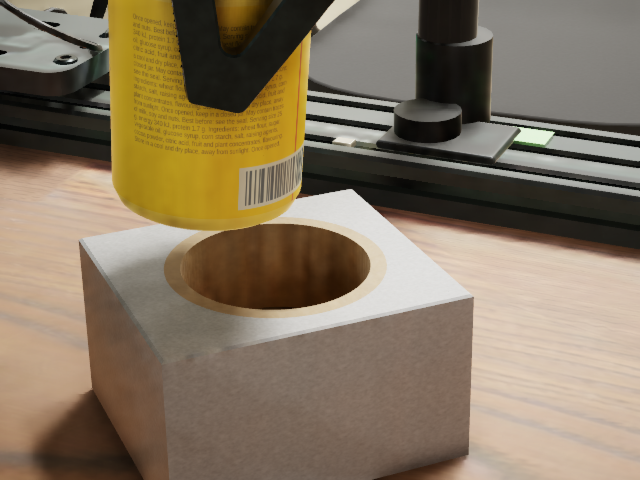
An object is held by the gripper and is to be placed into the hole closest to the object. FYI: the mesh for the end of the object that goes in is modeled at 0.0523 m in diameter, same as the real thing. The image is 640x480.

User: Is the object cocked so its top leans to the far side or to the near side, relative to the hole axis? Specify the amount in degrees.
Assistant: far side, 0.6 deg

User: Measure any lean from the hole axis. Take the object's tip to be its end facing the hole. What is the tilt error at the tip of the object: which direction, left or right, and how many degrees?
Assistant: Left, 3.7°

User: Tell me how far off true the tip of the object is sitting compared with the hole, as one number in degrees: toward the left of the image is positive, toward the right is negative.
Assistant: 3.7°

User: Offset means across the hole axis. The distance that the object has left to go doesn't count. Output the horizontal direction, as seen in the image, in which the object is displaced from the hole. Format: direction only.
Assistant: left

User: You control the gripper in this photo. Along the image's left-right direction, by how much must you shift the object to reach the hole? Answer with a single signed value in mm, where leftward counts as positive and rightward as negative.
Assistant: -17.9 mm
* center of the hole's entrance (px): [275, 264]
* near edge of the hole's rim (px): [279, 309]
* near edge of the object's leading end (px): [206, 235]
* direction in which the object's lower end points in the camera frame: [-0.05, 0.91, 0.41]
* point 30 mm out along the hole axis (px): [272, 162]
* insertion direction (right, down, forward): [0.01, 0.90, 0.43]
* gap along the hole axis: 20.3 mm
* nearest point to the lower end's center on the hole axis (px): [273, 196]
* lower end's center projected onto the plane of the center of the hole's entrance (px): [210, 265]
